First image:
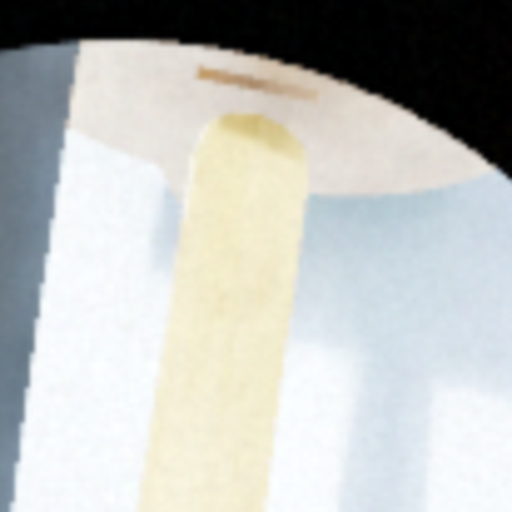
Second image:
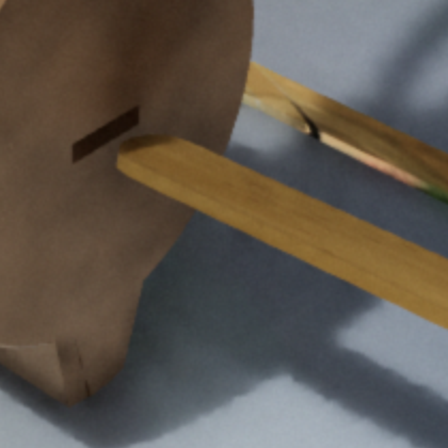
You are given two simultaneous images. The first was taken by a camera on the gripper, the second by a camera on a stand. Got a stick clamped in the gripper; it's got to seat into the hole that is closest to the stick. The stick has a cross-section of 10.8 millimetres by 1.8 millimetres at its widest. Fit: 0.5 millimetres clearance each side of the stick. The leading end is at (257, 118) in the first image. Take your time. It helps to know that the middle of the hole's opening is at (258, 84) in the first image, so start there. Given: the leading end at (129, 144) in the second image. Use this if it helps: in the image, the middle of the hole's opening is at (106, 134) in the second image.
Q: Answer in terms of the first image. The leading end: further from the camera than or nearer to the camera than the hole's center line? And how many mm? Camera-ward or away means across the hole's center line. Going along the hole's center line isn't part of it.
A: further, 0.2 mm

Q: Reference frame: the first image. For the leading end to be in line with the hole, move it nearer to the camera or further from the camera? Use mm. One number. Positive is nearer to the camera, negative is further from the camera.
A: 0.2

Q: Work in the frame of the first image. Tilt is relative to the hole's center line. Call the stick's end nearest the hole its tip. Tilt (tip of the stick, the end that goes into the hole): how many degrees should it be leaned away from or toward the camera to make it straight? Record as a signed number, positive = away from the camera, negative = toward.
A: -2°

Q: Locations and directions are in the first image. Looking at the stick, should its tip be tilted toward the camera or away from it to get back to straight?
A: toward

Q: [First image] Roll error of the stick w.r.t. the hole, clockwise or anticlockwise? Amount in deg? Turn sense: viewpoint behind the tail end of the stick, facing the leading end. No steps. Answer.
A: clockwise, 13 deg

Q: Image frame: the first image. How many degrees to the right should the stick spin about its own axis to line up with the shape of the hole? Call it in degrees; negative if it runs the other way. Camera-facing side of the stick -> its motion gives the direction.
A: -13
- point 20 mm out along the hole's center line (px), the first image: (224, 288)
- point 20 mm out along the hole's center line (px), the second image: (241, 205)
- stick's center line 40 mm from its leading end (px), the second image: (426, 283)
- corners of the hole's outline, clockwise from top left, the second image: (72, 144), (139, 104), (138, 123), (71, 164)
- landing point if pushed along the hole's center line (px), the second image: (108, 133)
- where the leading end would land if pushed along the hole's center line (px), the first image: (262, 86)
